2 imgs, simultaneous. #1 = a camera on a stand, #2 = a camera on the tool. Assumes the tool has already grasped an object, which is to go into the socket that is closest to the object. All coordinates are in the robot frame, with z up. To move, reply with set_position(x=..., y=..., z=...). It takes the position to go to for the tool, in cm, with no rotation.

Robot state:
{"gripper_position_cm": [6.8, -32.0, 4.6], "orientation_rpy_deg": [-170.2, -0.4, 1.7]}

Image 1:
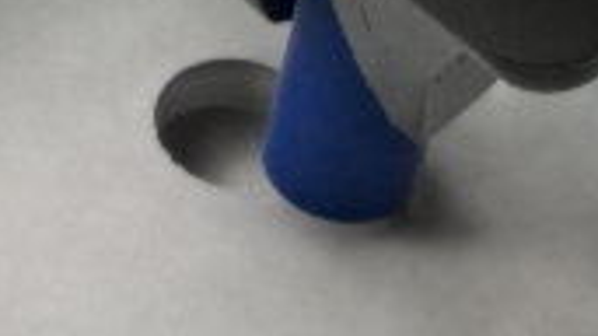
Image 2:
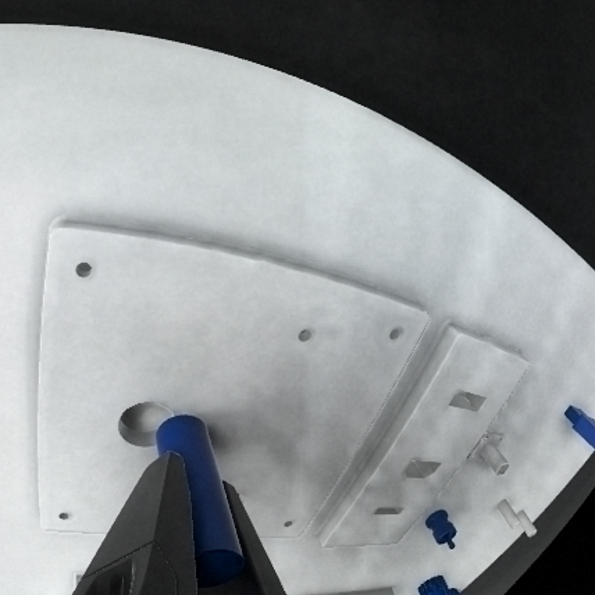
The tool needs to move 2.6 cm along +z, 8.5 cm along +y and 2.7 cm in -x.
set_position(x=4.1, y=-23.5, z=7.2)
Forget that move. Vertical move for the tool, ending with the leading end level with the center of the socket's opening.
set_position(x=6.8, y=-32.0, z=4.6)
